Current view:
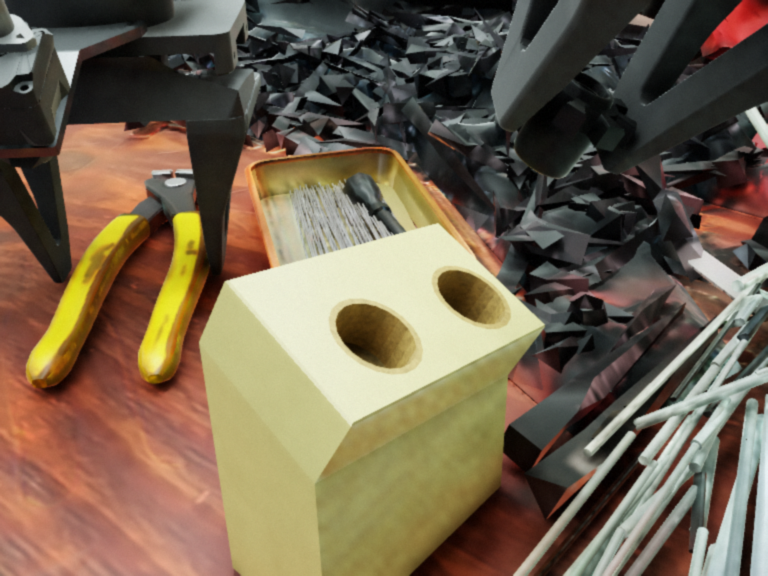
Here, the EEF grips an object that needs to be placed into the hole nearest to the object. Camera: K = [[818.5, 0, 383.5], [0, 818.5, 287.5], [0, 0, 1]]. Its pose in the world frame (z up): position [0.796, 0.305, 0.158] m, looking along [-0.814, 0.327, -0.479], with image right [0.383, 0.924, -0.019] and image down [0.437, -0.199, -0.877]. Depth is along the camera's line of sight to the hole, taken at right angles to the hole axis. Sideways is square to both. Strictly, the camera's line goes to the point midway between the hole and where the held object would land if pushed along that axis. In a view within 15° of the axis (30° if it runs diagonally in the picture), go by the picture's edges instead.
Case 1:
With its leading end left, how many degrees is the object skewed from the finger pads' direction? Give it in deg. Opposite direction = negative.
0.0
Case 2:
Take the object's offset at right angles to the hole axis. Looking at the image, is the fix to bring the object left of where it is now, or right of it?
The fix is to bring it right.
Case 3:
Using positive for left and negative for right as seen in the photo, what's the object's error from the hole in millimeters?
+4.4 mm
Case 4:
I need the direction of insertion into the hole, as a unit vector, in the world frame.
[-0.31, -0.34, -0.89]
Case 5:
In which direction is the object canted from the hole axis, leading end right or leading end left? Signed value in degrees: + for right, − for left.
-1.2
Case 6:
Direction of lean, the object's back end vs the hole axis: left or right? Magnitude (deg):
1.2 degrees right
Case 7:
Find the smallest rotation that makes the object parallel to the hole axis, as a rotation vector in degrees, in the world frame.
[1, 0, 0]
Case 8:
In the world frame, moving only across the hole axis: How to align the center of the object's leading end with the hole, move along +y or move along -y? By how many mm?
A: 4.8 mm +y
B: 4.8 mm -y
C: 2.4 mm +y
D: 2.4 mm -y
D
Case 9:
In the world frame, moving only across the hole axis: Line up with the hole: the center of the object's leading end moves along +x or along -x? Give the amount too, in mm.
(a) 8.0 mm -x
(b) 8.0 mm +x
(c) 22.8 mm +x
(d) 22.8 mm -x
b
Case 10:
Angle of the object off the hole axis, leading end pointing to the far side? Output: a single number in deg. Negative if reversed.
-0.5
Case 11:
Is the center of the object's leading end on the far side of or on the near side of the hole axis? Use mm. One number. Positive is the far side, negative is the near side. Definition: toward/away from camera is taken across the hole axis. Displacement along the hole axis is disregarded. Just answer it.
7.3
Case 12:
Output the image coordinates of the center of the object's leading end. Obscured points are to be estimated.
(538, 160)
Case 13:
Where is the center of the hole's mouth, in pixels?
(471, 296)
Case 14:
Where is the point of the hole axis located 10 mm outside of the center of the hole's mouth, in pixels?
(492, 265)
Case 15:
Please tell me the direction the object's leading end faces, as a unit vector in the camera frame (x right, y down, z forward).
[-0.43, 0.70, 0.56]
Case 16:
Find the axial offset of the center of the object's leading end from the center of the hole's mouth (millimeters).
34.3
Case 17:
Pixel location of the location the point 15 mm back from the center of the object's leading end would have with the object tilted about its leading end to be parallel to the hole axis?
(575, 103)
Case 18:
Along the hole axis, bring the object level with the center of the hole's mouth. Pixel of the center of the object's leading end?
(465, 273)
